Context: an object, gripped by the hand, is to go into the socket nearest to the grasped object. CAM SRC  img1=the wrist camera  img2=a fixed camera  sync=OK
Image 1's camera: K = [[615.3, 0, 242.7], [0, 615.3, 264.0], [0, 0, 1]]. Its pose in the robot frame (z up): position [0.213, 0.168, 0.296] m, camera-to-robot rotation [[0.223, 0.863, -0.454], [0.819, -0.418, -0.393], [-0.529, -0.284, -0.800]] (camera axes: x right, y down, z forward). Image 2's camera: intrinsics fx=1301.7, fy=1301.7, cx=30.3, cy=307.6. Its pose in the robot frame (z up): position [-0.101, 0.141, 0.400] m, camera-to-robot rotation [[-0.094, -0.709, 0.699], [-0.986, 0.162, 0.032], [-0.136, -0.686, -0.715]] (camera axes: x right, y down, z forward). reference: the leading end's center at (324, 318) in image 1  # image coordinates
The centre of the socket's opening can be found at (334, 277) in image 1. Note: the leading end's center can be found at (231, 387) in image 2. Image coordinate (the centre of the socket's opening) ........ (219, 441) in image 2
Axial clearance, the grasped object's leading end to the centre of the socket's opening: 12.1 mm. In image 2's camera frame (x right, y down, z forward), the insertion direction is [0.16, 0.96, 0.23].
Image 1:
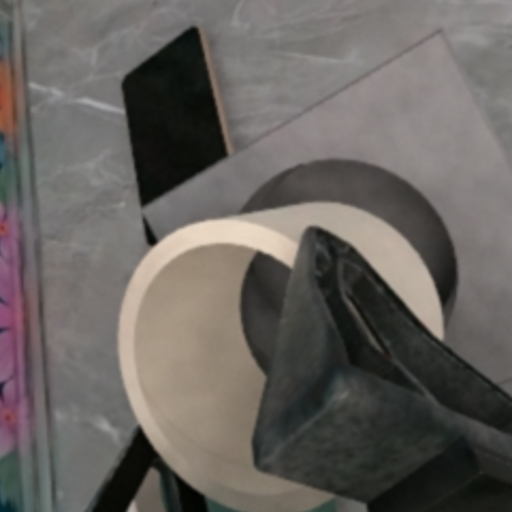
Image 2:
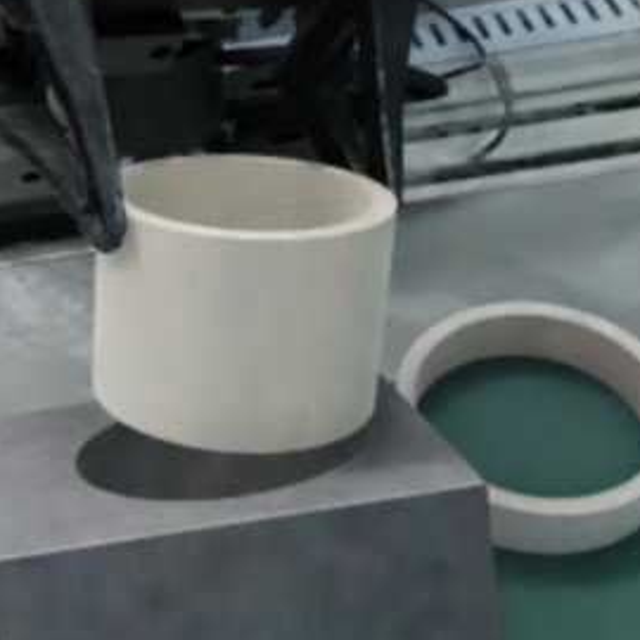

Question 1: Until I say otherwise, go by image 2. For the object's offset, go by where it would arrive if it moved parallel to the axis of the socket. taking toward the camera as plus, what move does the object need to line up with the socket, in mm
+10.5 mm
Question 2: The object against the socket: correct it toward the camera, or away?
toward the camera
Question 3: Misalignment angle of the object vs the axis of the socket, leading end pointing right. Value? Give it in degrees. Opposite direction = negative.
-11
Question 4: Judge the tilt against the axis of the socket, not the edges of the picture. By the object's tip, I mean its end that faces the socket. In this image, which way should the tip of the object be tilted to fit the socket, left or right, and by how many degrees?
Right, 11 degrees
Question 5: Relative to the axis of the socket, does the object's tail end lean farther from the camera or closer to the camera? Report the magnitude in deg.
Closer, 7°
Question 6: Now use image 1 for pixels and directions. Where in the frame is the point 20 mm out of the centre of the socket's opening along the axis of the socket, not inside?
(322, 292)
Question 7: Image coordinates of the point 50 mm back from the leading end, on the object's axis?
(248, 361)
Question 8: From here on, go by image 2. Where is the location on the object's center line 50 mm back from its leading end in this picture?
(243, 222)
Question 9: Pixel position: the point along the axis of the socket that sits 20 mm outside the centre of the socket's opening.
(210, 374)
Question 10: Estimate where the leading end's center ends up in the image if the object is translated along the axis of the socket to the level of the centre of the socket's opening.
(237, 427)
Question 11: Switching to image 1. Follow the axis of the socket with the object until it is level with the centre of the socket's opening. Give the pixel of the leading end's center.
(330, 308)
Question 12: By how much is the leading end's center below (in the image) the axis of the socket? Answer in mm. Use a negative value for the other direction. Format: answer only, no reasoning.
+11.8
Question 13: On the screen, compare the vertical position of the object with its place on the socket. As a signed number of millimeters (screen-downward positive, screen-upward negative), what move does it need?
-11.8 mm
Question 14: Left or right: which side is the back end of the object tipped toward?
Left
